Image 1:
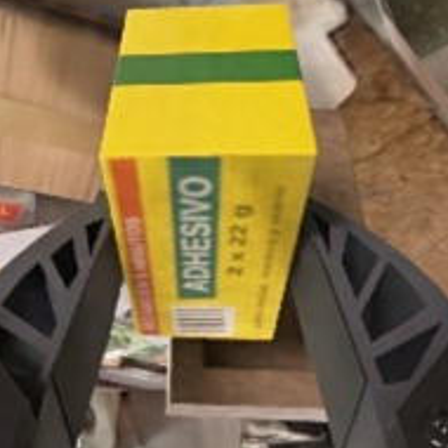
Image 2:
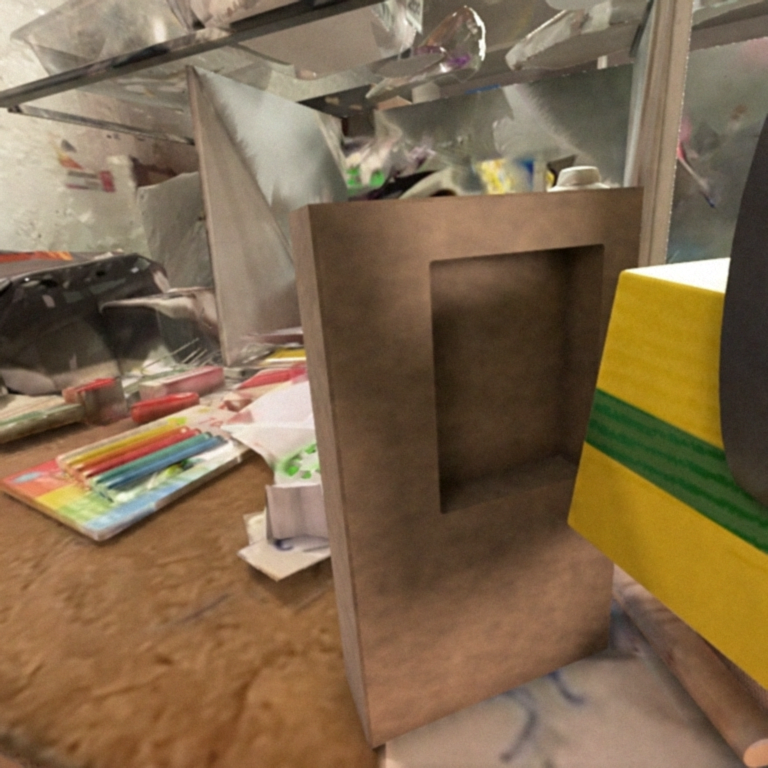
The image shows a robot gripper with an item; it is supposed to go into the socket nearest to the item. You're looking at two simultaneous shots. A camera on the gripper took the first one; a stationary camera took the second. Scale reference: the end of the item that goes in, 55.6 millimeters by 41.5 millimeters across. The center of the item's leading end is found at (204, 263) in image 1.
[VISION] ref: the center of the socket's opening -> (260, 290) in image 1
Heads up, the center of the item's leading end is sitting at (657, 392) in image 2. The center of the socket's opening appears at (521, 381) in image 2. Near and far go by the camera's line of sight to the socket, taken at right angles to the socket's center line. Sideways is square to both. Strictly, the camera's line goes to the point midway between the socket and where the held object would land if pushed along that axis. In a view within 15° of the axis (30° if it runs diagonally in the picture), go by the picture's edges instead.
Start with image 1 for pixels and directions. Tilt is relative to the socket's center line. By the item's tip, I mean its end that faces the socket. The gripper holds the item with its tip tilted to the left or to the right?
The tip is tilted to the right.
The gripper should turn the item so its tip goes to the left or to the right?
So the tip goes to the left.
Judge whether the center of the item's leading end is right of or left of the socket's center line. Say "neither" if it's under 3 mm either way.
Left
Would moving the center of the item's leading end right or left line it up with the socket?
Right
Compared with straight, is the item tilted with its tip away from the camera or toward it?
It's tilted with its tip toward the camera.
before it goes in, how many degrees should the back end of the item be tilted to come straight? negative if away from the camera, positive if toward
+6°
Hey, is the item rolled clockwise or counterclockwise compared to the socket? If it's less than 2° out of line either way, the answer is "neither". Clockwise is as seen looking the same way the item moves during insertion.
neither
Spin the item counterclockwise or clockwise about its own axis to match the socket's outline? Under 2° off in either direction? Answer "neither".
neither
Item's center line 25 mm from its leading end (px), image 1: (203, 217)
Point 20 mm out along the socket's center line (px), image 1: (272, 267)
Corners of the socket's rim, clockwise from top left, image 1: (200, 219), (310, 224), (330, 372), (202, 367)
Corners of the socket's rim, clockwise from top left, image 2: (428, 260), (604, 243), (591, 473), (440, 515)
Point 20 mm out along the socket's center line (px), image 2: (583, 407)
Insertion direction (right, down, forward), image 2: [-0.34, -0.25, 0.91]
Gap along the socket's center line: 16.7 mm
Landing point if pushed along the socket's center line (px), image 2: (599, 374)
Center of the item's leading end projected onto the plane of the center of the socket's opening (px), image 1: (199, 282)
